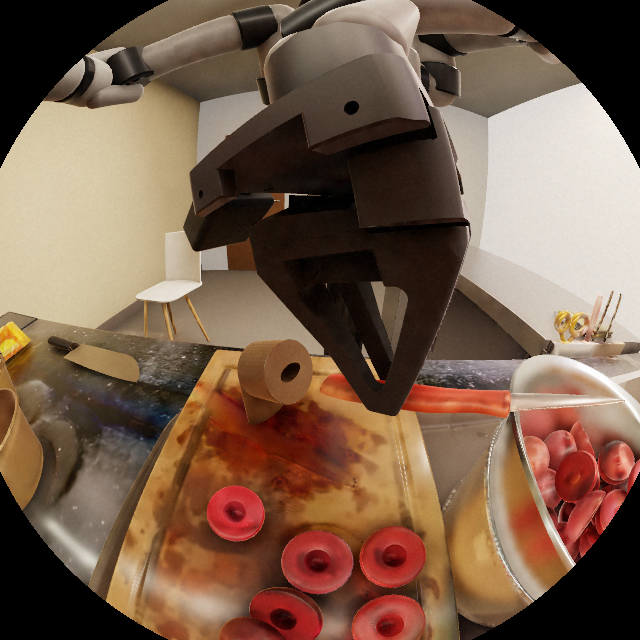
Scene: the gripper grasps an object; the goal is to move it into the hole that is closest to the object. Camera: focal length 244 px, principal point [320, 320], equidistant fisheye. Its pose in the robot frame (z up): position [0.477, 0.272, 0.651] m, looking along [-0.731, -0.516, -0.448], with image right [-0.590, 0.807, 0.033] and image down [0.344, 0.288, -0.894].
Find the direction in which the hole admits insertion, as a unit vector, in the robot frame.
[0.00, -0.92, -0.39]
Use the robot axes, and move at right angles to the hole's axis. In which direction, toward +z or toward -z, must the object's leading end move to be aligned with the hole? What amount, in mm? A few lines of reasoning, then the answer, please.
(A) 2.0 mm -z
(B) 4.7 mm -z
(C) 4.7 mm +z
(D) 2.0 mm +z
Move toward the bottom of the picture ≈ -4.4 mm, along [0.56, 0.32, -0.76]
Move further from the camera ≈ -2.6 mm, along [-0.83, 0.22, -0.52]
z: -4.4 × -0.76 + -2.6 × -0.52 = 4.7 mm
=> C
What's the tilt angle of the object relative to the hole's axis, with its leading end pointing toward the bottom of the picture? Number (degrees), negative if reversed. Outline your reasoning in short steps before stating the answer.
Leading end at [326, 383]
50 mm back along its center line: [417, 397]
If it were straight, that would be at [417, 390]
The difference has a component of 7.5 px toward the bottom of the picture
At about 2.31 px/mm, that's 7.5 / 2.31 = 3.2 mm
Its back end leans asin(3.2 / 50) = 4° that way, so its leading end points toward the top of the picture
=> -4
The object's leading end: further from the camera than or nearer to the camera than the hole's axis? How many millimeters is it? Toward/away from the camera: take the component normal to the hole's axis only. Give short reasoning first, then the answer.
Leading end at [326, 383], hole at [290, 372]
Gap along the axis ≈ 25.9 mm
Pushed straight in, it lands at [293, 379]
Its miss has a component of 3.2 px further from the camera
Scale that way ≈ 1.22 px/mm
Offset = 3.2 / 1.22 = 2.6 mm
=> further, 2.6 mm
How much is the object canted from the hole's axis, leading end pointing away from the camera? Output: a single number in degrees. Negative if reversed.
-2
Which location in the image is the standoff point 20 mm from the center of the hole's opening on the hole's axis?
[315, 374]
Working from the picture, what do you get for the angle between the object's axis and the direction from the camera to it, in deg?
53°
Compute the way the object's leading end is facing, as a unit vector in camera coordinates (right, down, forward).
[-0.77, 0.01, 0.63]
